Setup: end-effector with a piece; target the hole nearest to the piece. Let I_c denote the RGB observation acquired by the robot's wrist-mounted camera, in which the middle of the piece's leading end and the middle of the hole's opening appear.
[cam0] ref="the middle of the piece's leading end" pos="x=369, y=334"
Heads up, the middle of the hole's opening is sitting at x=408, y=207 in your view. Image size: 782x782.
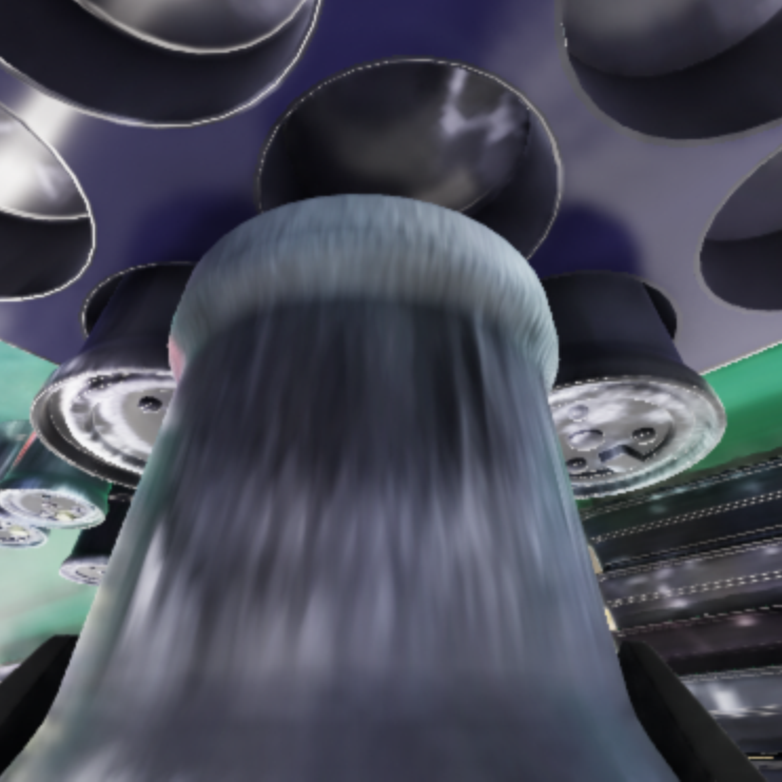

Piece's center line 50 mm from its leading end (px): x=355, y=632
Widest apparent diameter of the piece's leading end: 360 px
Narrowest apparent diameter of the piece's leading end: 231 px
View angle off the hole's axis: 37.2°
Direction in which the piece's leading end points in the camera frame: [-0.01, -0.71, 0.71]
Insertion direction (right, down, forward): [-0.01, -0.70, 0.71]
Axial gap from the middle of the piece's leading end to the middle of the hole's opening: 37.4 mm
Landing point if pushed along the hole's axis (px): x=374, y=218

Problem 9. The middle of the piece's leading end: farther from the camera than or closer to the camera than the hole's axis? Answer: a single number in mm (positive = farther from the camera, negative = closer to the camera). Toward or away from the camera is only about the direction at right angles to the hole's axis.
3.7

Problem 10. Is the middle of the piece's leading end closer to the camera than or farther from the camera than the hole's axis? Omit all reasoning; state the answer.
Farther

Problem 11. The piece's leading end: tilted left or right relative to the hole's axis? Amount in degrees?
0.0°

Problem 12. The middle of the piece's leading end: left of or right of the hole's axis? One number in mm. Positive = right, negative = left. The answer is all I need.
-8.5

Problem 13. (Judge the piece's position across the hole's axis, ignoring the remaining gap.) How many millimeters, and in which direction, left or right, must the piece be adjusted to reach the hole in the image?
8.5 mm, right
